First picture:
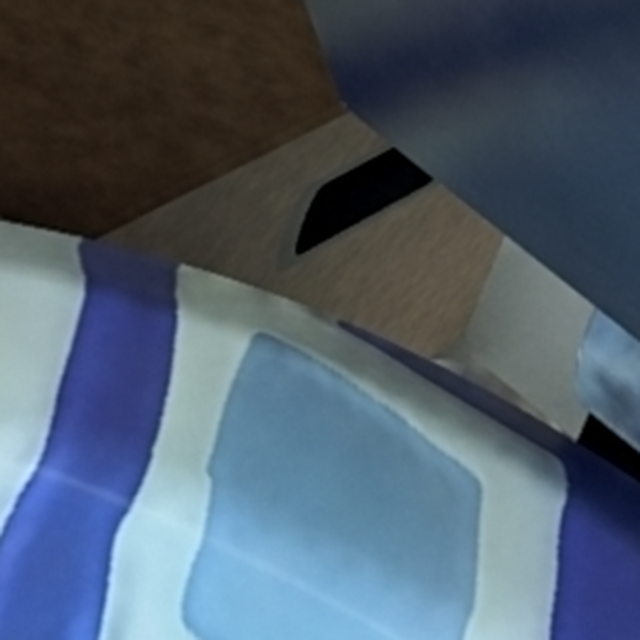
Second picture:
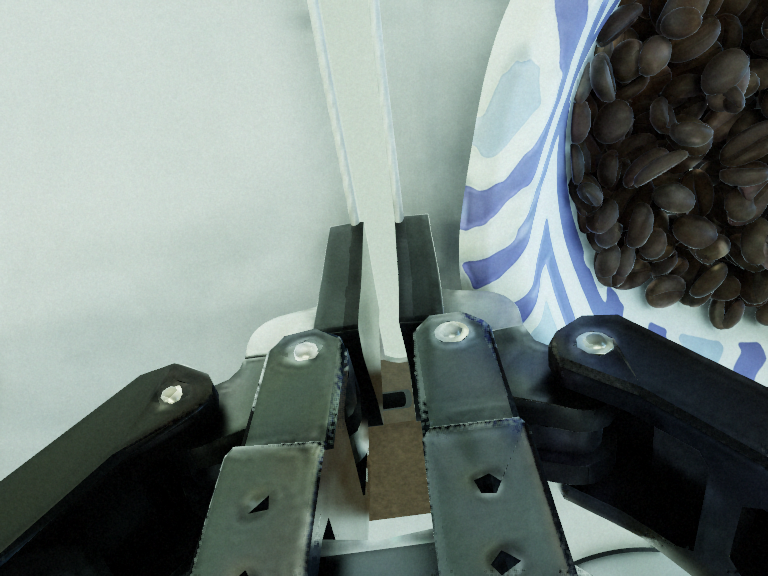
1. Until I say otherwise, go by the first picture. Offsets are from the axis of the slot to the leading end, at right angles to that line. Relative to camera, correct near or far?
Far
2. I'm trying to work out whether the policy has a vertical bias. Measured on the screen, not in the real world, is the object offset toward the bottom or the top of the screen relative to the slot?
Bottom
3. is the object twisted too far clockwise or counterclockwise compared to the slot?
clockwise
